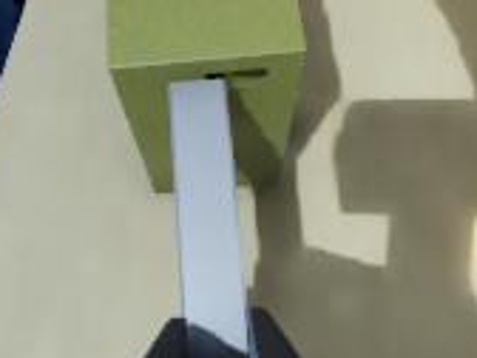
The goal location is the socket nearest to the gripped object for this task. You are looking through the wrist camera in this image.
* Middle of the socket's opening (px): [236, 79]
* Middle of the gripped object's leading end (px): [197, 86]
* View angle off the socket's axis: 61.6°
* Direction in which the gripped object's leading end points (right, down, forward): [-0.07, -0.92, 0.38]
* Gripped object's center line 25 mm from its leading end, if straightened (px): [207, 203]
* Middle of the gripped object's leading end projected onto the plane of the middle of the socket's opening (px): [196, 82]

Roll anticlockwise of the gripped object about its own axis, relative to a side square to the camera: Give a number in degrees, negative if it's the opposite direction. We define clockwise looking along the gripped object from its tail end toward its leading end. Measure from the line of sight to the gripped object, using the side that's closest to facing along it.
0.3

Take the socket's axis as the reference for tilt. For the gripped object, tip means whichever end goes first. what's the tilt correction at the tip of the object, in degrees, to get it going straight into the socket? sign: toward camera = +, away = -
-3.5°

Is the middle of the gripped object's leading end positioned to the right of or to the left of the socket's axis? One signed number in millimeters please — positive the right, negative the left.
-8.3

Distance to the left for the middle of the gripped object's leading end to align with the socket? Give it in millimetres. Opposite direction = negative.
-8.3

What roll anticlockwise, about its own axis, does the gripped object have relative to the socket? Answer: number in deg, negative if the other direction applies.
-0.6
